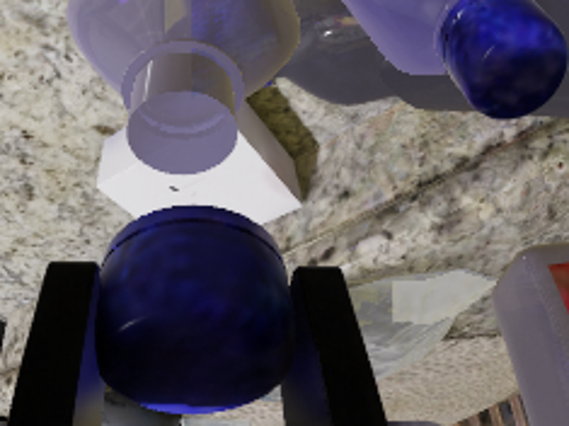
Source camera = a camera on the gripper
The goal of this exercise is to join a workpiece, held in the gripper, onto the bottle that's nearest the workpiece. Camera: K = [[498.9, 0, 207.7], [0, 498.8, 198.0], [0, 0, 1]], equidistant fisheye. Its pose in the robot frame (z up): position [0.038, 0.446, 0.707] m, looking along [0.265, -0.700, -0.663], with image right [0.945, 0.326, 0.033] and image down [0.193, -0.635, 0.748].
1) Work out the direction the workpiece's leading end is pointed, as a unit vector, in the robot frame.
[0.07, -0.20, -0.98]

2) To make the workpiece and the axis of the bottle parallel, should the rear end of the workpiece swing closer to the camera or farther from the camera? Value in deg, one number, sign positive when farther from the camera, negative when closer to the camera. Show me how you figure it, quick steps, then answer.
Leading end at [193, 277]
10 mm back along its center line: [193, 323]
If it were straight, that would be at [194, 331]
The difference has a component of 6.3 px closer to the camera
At about 2.89 px/mm, that's 6.3 / 2.89 = 2.2 mm
Its rear end leans asin(2.2 / 10) = 13° that way, so its leading end points farther from the camera
Answer: 13

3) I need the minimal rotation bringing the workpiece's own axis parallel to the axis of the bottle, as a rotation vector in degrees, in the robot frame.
[12, 4, 0]

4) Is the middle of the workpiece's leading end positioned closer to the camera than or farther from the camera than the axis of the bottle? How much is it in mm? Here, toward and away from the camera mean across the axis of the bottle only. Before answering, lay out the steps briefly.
Leading end at [193, 277], bottle at [182, 136]
Gap along the axis ≈ 42.3 mm
Pushed straight on, it lands at [190, 116]
Its miss has a component of 20.0 px closer to the camera
Scale that way ≈ 3.34 px/mm
Offset = 20.0 / 3.34 = 6.0 mm
Answer: closer, 6.0 mm

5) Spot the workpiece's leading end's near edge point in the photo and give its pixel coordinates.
[193, 203]

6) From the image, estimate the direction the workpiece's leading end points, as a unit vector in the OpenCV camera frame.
[-0.03, -0.59, 0.81]

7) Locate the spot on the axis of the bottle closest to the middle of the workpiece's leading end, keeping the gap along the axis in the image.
[181, 295]
